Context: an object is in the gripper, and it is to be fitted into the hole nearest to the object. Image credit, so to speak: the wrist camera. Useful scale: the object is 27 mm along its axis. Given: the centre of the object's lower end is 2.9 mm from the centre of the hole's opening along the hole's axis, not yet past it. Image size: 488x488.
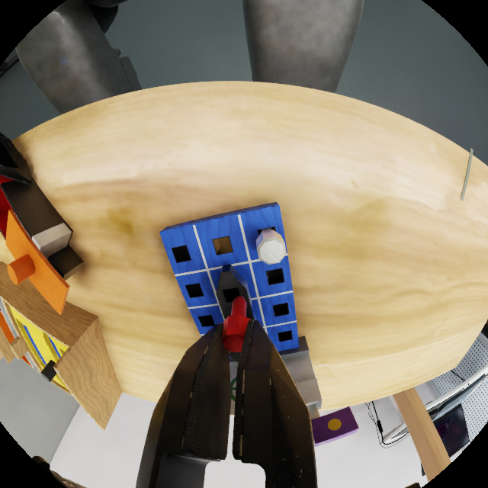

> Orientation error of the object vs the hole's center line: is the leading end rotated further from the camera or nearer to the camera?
nearer

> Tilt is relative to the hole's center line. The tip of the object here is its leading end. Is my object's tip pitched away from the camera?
No.
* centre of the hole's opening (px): [231, 295]
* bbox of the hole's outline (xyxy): [222, 287, 241, 302]
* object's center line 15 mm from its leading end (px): [237, 322]
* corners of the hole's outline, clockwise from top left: [222, 289], [237, 287], [241, 300], [226, 302]
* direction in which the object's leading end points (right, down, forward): [0.04, -0.43, 0.90]
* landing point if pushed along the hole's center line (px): [240, 295]
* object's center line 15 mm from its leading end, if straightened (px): [238, 319]
